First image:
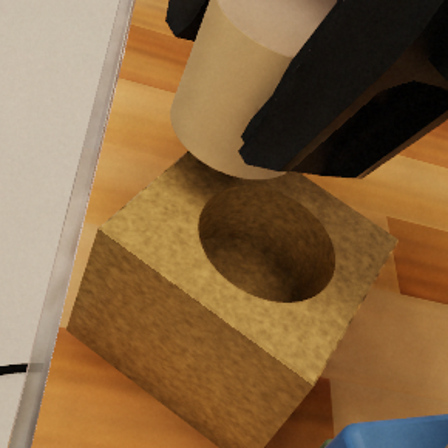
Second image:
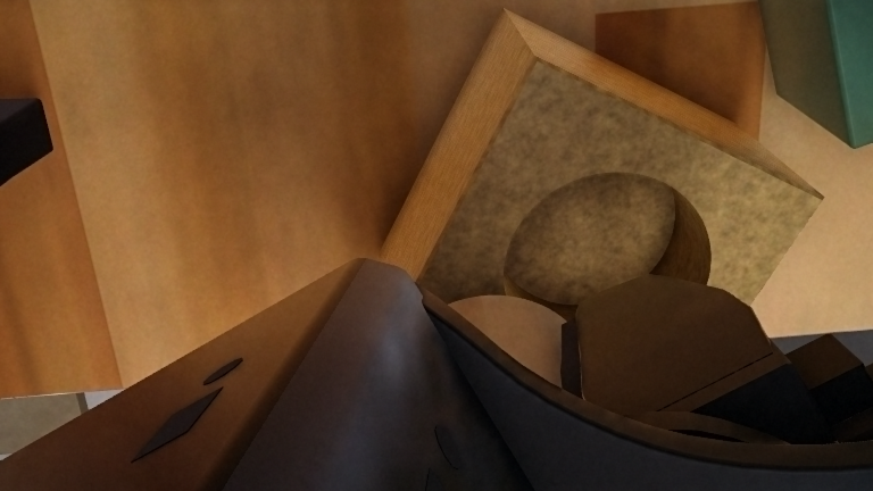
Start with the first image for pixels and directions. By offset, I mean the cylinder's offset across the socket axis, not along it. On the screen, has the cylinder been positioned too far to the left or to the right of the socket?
It has been positioned too far to the left.
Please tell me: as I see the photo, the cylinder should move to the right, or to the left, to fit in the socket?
To the right
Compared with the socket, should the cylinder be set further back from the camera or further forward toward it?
Further forward
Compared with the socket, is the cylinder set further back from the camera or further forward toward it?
Further back
